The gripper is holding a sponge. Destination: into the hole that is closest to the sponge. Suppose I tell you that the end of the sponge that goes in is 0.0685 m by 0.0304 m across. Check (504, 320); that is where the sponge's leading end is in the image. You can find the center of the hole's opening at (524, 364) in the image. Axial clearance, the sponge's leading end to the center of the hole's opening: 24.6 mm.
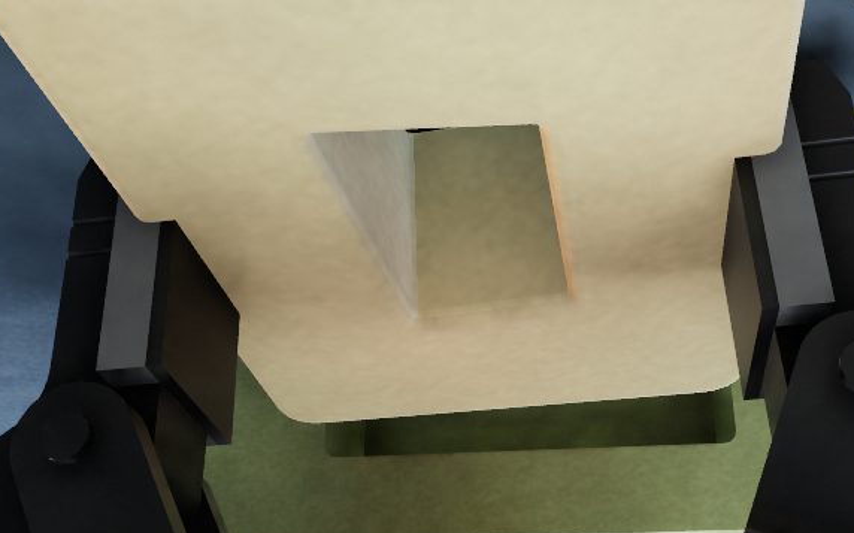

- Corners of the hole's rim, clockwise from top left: (334, 295), (718, 274), (737, 442), (323, 457)
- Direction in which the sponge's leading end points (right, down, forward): [0.11, 0.46, 0.88]
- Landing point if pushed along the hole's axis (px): (517, 383)
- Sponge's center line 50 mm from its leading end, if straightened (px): (465, 129)

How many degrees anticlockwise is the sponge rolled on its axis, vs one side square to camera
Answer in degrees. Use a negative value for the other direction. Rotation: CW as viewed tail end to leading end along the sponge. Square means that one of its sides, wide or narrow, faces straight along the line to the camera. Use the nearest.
-5

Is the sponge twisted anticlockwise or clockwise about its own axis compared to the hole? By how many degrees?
Anticlockwise, 3°

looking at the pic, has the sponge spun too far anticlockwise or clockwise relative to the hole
anticlockwise

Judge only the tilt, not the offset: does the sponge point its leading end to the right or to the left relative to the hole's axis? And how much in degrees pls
Left, 1°

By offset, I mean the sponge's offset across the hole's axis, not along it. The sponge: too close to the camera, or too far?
Too close

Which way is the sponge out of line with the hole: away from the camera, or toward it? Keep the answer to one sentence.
It is out of line toward the camera.
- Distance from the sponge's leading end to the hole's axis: 3.6 mm
